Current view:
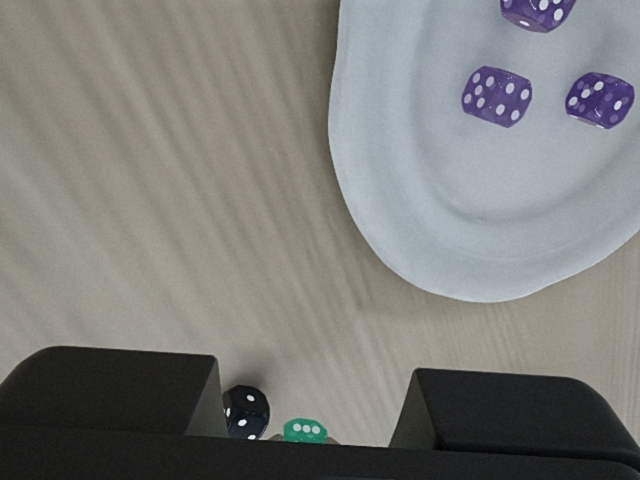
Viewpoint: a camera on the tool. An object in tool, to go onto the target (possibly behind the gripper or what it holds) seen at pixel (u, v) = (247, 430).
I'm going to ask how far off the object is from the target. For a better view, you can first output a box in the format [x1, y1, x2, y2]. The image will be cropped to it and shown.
[190, 270, 400, 480]
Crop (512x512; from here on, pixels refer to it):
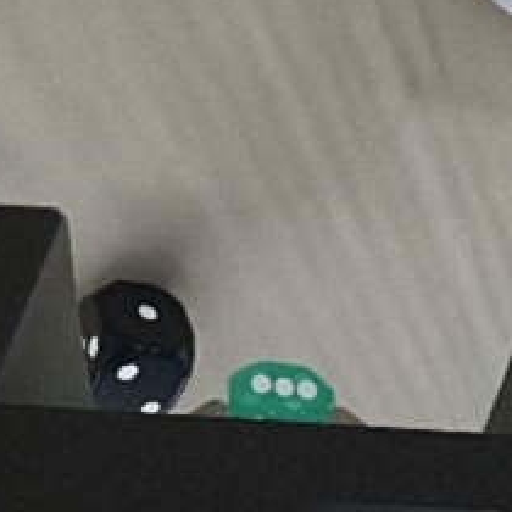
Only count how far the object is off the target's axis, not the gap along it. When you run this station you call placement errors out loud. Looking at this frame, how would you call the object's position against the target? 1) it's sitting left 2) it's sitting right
2
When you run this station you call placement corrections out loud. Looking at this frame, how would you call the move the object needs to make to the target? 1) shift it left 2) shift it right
1
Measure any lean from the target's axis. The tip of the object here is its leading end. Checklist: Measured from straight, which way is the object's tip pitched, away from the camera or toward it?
The tip is pitched 4° toward the camera.
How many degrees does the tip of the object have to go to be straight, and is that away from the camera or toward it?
4°, away from the camera
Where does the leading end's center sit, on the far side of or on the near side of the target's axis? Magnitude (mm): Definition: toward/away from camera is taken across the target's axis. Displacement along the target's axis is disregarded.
far side, 5 mm
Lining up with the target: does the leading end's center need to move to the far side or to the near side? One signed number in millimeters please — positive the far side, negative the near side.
-5
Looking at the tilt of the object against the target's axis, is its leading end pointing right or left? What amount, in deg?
right, 23°
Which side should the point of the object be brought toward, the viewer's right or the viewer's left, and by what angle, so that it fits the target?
The viewer's left, 23°
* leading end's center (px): (276, 388)
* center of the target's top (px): (139, 391)
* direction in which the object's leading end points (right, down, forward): [0.03, -0.59, 0.81]
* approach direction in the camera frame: [-0.36, -0.44, 0.82]
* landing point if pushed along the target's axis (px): (266, 364)
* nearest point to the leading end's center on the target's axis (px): (147, 417)
